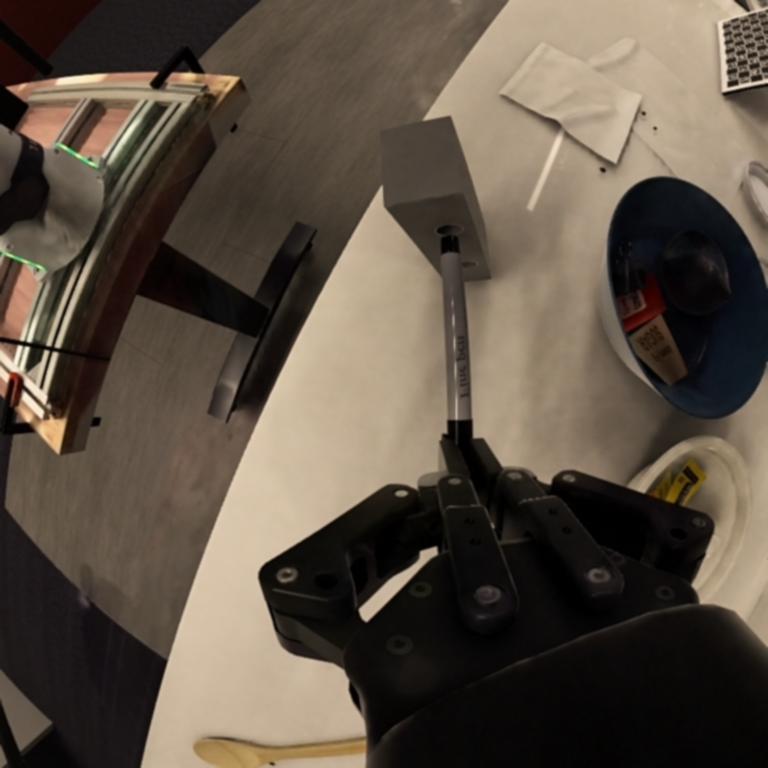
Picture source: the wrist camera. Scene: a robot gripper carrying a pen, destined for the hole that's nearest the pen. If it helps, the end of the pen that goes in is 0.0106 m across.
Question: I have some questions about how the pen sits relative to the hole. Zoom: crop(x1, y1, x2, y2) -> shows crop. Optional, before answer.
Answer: crop(390, 190, 510, 310)
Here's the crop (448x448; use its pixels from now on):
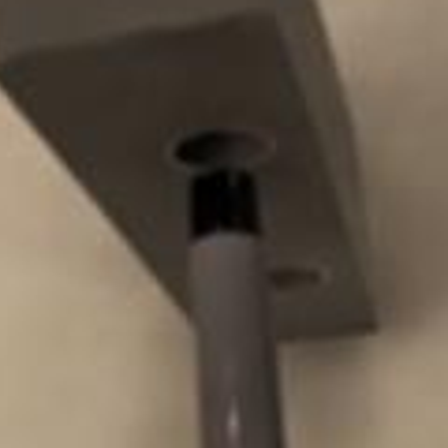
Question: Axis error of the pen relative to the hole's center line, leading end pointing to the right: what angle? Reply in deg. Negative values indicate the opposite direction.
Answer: 1
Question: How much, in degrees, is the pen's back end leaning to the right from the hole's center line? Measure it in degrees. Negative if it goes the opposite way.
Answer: -1
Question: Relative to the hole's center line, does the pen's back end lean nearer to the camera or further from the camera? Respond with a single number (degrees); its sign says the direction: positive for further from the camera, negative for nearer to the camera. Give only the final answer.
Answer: 0
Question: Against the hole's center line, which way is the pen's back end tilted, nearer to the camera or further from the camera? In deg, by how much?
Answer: 0°
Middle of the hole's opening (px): (221, 149)
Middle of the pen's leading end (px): (222, 179)
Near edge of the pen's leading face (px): (221, 165)
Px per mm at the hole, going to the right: 7.8
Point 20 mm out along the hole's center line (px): (236, 294)
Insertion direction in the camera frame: [-0.05, -1.00, 0.02]
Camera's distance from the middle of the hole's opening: 18.6 cm
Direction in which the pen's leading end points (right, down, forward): [-0.03, -1.00, 0.03]
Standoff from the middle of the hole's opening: 3.2 mm
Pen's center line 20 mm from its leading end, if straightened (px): (236, 324)
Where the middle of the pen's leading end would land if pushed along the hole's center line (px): (220, 157)
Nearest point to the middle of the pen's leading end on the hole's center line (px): (224, 172)
